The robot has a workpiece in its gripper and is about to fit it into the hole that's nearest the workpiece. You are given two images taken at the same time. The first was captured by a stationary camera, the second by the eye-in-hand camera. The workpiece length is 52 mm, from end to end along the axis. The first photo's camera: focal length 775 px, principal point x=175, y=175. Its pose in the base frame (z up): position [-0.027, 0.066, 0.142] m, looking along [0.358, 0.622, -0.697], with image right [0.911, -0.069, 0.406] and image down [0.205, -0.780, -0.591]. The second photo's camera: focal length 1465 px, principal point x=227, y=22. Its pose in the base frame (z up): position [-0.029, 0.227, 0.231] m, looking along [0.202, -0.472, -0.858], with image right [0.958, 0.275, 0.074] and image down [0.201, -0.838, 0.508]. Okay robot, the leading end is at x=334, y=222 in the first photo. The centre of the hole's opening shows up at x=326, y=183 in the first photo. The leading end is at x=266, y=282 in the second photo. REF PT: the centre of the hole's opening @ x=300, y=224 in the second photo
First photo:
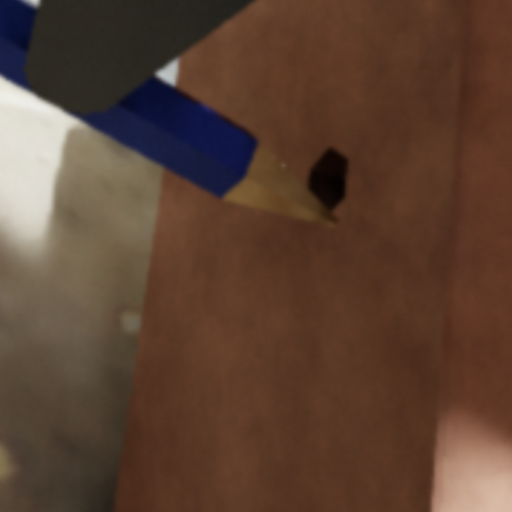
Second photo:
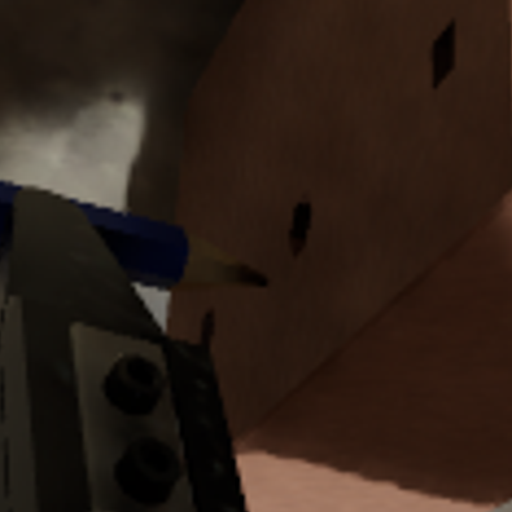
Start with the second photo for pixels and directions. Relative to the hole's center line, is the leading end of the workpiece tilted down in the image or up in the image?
Down
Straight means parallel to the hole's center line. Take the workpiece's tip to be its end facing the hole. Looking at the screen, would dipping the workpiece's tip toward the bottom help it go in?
No
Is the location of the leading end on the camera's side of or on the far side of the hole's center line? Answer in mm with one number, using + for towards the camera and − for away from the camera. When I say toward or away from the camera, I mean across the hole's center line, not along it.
-3
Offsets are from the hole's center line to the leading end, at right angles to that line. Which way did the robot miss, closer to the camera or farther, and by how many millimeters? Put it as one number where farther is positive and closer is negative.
+3 mm
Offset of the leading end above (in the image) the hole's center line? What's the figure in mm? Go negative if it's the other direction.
-8
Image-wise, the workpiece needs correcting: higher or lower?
Higher
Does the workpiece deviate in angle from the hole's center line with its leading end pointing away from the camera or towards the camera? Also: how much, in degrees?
15° away
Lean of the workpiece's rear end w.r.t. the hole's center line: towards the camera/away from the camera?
Towards
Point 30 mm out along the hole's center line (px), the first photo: x=83, y=125
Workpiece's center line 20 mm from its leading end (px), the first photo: x=182, y=134
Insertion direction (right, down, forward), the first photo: [0.91, 0.20, 0.36]
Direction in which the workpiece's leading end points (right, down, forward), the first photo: [0.83, 0.46, 0.33]
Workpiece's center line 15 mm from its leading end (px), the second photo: x=163, y=256
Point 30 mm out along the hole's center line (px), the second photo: x=68, y=181
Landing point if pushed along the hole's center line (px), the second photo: x=284, y=285
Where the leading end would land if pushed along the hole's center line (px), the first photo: x=353, y=226
